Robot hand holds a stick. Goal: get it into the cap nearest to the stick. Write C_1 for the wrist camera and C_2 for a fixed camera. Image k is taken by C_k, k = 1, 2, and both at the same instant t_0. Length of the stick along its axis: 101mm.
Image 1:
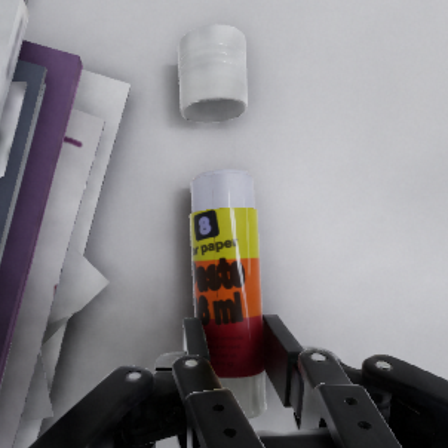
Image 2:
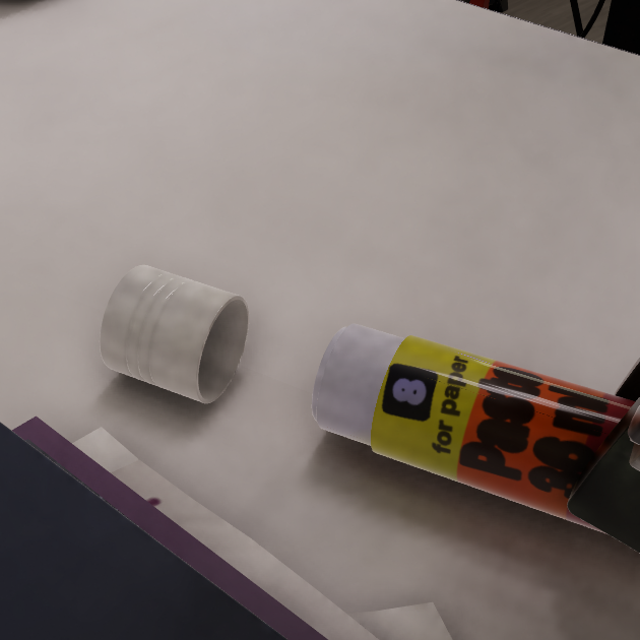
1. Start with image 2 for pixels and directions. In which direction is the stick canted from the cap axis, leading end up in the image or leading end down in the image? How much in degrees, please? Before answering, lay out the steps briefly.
Leading end at (330, 373)
50 mm back along its center line: (539, 441)
If it were straight, that would be at (538, 444)
The difference has a component of 3.2 px up in the image
At about 4.47 px/mm, that's 3.2 / 4.47 = 0.7 mm
Its back end leans asin(0.7 / 50) = 1° that way, so its leading end points down in the image
Answer: 1 deg down

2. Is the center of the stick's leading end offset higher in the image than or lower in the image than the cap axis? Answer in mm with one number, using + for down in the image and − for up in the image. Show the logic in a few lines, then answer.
Leading end at (330, 373), cap at (223, 349)
Gap along the axis ≈ 28.3 mm
Pushed straight in, it lands at (227, 338)
Its miss has a component of 12.0 px up in the image
Scale that way ≈ 3.93 px/mm
Offset = 12.0 / 3.93 = 3.1 mm
Answer: -3.1
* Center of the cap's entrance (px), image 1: (213, 111)
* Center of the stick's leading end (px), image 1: (221, 175)
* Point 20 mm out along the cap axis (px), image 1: (215, 157)
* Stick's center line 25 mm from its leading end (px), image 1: (224, 233)
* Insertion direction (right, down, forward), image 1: [-0.04, -1.00, -0.03]
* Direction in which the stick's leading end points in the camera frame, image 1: [-0.05, -1.00, -0.02]
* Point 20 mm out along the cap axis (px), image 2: (295, 374)
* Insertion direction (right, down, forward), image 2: [-0.85, -0.28, 0.45]
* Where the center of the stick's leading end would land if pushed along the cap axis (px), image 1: (218, 109)
